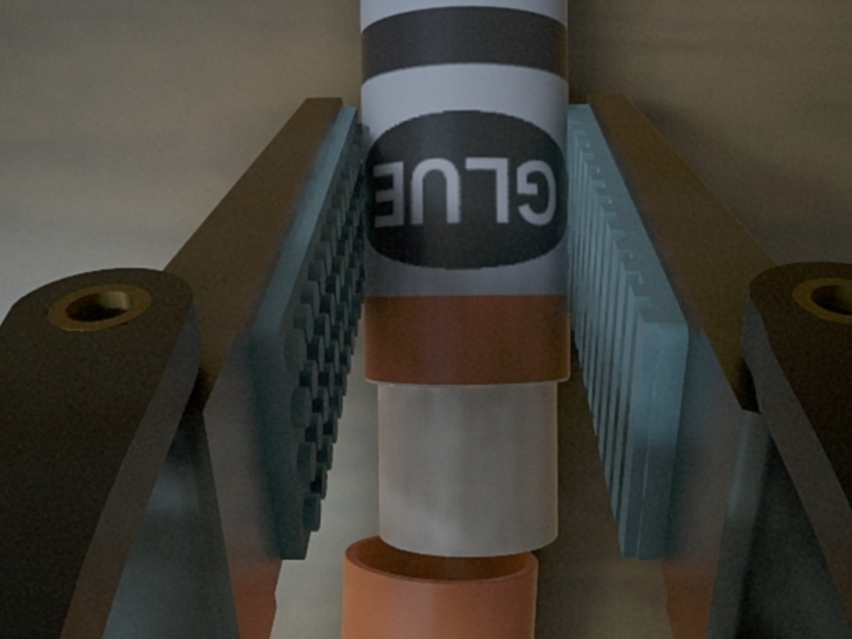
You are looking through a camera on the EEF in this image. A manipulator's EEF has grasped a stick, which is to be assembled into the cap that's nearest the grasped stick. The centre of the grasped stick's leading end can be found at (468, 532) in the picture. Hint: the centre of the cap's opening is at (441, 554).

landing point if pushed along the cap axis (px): (466, 568)
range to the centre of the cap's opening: 13.1 cm
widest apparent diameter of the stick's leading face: 177 px
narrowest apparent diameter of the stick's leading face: 45 px
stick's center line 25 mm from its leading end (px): (466, 338)

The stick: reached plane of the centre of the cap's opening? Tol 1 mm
no
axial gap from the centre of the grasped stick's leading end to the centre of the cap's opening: 4.6 mm

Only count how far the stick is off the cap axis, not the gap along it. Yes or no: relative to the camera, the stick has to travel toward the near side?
No

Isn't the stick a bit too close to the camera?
Yes

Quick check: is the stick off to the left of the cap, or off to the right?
It's off to the right.

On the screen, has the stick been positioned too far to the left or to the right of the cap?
It has been positioned too far to the right.
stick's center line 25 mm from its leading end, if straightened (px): (477, 338)
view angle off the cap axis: 75°
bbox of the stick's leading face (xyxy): [380, 512, 557, 557]

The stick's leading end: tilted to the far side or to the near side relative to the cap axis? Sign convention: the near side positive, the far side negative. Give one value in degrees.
-1

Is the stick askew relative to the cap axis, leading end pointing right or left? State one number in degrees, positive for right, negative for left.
3
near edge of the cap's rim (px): (438, 579)
